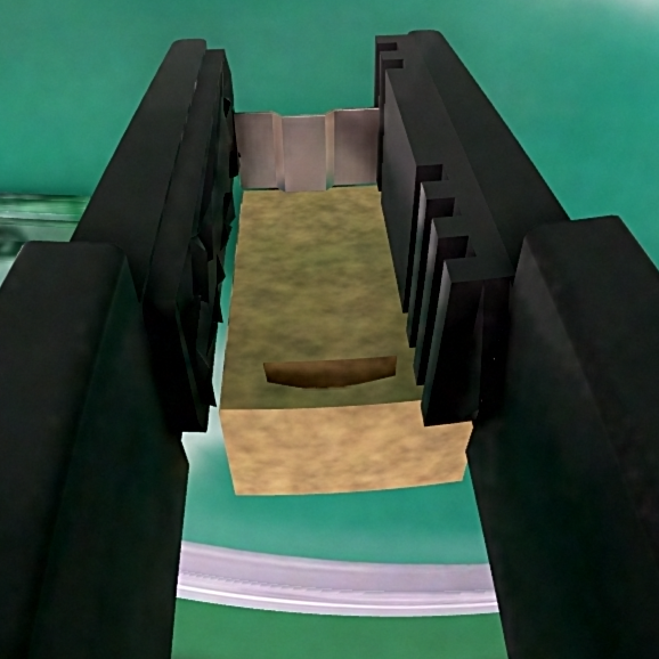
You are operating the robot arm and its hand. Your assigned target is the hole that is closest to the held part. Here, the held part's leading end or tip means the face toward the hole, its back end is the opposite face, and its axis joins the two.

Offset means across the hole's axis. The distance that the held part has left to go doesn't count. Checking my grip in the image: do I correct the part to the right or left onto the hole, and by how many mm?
Right, 1.9 mm
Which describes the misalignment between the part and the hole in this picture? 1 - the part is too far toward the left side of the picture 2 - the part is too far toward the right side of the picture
1
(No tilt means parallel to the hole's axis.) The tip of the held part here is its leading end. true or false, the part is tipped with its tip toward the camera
false
